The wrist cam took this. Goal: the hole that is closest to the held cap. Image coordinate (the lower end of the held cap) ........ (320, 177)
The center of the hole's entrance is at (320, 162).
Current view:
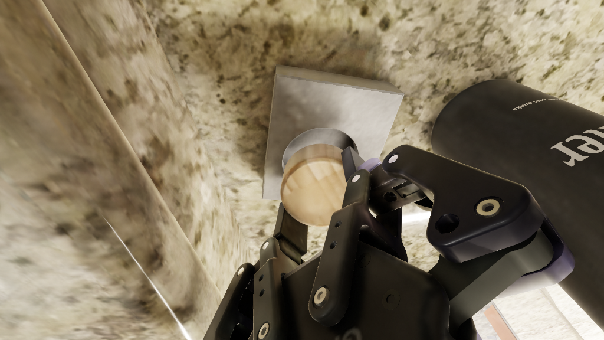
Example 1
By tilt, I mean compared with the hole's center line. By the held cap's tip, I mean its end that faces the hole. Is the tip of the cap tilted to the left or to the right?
The tip is tilted to the right.
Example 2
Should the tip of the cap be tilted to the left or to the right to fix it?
The tip should be tilted to the left.
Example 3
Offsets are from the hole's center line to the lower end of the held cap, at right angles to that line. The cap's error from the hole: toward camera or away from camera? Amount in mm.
Away from camera, 4.6 mm.
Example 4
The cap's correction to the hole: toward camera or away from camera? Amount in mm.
Toward camera, 4.6 mm.
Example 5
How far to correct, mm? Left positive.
-2.8 mm
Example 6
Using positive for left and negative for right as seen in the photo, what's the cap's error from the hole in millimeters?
+2.8 mm
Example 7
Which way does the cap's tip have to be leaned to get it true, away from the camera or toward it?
Toward
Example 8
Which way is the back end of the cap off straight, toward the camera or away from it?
Toward the camera, by 8°.
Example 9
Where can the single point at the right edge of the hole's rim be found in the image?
(358, 153)
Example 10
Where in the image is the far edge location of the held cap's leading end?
(327, 206)
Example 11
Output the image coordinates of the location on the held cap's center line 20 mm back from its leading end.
(320, 193)
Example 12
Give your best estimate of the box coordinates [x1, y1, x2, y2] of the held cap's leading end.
[283, 143, 357, 207]
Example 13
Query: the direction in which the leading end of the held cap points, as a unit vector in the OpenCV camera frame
[0.04, -0.47, 0.88]
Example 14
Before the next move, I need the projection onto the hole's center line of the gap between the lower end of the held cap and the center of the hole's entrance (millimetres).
9.9 mm
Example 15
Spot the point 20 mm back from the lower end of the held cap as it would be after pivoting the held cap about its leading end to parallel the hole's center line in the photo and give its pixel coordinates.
(324, 196)
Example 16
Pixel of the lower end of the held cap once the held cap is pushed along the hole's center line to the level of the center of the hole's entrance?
(318, 168)
